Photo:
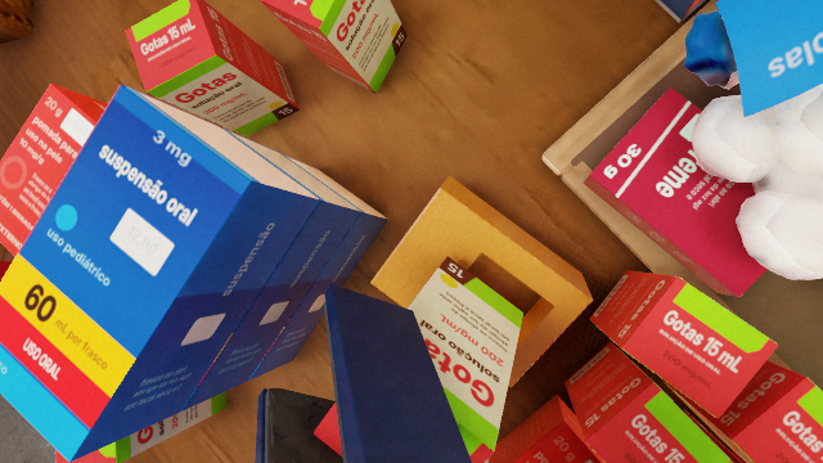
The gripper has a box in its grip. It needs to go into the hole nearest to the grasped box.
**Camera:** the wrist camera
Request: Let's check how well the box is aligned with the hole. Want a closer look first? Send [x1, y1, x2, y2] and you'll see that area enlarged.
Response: [310, 110, 590, 390]
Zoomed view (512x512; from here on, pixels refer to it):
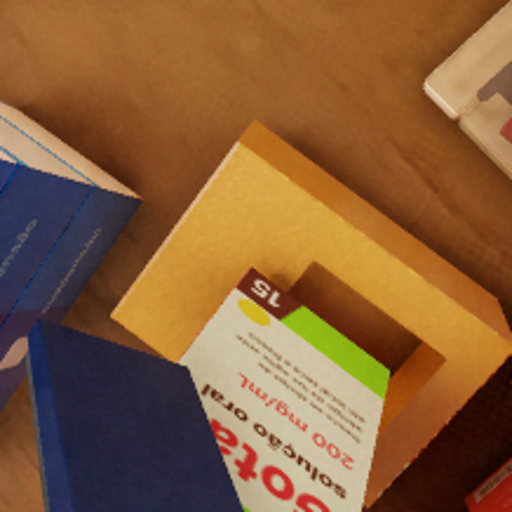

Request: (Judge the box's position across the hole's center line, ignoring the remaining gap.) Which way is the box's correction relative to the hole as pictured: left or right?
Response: Right

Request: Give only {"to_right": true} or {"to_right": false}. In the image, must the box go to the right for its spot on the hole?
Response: {"to_right": true}

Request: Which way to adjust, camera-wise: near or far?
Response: Far.

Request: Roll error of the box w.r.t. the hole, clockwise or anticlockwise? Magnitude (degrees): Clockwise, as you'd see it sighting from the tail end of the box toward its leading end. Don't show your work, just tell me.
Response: Anticlockwise, 1°

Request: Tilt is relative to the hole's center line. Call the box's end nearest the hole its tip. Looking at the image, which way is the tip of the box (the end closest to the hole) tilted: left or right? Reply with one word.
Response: right

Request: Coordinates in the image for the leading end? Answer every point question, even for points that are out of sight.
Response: [279, 368]

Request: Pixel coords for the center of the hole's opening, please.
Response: [337, 360]

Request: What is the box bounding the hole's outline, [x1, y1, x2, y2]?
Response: [231, 259, 447, 456]

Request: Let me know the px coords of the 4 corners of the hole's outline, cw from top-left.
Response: [313, 259], [447, 358], [359, 456], [231, 361]

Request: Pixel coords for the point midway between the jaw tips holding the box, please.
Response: [45, 452]

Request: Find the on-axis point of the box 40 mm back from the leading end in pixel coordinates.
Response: [238, 451]

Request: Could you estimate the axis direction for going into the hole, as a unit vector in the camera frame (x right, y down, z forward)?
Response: [0.19, -0.25, 0.95]

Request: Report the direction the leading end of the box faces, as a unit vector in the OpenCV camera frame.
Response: [0.29, -0.25, 0.92]

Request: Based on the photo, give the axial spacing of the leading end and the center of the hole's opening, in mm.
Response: 16 mm

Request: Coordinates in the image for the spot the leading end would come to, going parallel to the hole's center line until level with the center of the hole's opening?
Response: [285, 343]

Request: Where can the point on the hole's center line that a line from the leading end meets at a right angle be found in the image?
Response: [335, 387]

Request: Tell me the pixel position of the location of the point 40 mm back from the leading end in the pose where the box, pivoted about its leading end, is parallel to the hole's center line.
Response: [261, 453]

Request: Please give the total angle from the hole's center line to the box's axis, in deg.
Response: 6°
